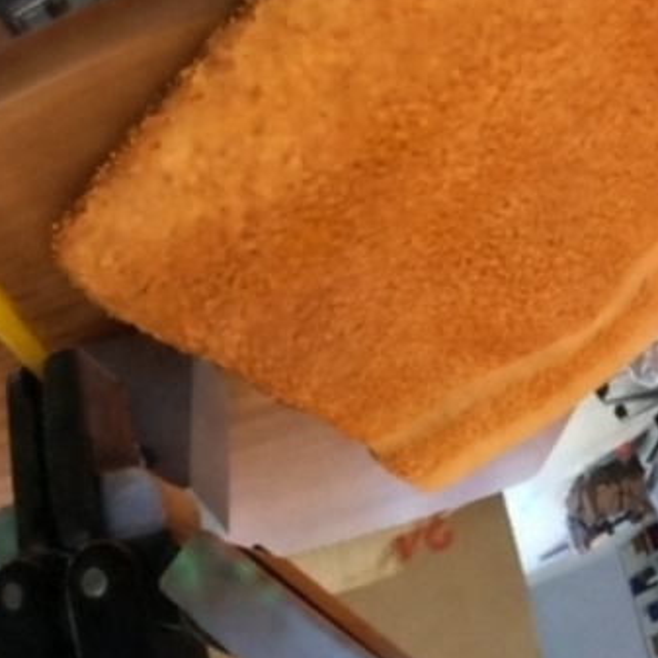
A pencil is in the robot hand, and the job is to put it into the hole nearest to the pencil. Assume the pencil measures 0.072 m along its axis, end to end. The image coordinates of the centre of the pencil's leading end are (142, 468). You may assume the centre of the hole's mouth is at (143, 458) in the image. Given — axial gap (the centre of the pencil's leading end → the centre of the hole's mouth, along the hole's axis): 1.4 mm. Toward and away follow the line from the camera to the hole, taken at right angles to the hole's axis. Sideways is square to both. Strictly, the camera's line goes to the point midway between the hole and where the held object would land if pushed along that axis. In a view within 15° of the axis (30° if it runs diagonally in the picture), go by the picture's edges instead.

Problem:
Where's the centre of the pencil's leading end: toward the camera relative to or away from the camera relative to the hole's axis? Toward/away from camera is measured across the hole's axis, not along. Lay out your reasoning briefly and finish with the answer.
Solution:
Leading end at (142, 468), hole at (143, 458)
Gap along the axis ≈ 1.4 mm
Pushed straight in, it lands at (144, 471)
Its miss has a component of 10.1 px toward the camera
Scale that way ≈ 3.35 px/mm
Offset = 10.1 / 3.35 = 3.0 mm
So: toward
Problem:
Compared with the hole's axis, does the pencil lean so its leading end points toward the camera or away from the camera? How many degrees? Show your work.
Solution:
If it were straight, the pencil would be seen about 34° from end-on
It's seen about 44° from end-on
Its tail end leans 44 - 34 = 10° away from the camera, so its leading end points toward the camera
So: toward, 10 deg
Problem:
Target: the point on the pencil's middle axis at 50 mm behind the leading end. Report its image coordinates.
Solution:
(15, 331)
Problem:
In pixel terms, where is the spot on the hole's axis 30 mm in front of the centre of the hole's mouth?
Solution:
(88, 396)
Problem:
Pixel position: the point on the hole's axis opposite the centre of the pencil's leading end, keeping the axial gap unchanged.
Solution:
(141, 456)
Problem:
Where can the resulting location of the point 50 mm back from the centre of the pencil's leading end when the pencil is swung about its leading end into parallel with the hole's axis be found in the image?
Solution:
(32, 349)
